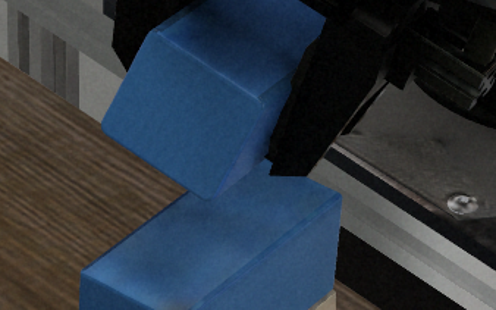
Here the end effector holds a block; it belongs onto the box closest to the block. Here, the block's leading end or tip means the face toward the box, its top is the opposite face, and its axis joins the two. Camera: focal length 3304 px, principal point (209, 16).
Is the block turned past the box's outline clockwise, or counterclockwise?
counterclockwise

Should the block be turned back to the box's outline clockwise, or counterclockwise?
clockwise

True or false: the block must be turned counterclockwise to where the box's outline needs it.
False

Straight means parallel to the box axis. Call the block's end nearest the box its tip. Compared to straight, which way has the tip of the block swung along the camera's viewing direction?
Toward the camera

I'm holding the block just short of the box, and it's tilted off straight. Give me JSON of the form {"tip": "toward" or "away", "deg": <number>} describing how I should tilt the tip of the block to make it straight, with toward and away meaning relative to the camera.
{"tip": "away", "deg": 4}

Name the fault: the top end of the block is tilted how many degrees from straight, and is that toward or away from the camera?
4 degrees away from the camera

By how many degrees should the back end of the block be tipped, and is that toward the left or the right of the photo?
21°, toward the left.

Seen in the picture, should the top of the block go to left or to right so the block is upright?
left

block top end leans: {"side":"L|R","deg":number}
{"side":"R","deg":21}
